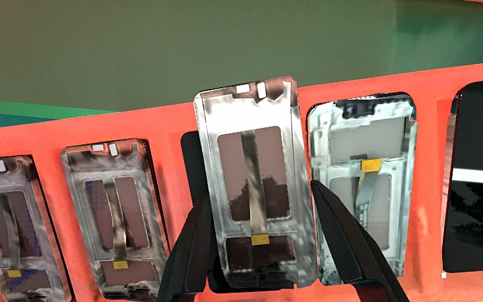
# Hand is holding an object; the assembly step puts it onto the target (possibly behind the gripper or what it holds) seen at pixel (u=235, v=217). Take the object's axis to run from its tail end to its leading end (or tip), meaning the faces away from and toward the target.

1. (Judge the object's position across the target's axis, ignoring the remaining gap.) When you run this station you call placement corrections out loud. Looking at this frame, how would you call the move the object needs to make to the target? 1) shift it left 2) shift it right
1
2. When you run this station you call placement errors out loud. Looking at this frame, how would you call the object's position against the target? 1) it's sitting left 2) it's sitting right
2
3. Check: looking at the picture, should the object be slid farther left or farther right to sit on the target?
Farther left
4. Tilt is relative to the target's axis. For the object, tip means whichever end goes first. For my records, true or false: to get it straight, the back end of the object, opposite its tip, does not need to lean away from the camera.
False
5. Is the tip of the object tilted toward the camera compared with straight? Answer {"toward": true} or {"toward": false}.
{"toward": false}
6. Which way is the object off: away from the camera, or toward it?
toward
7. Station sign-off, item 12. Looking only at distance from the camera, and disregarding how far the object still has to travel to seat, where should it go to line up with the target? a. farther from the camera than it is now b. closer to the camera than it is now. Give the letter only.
a
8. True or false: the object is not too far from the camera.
True
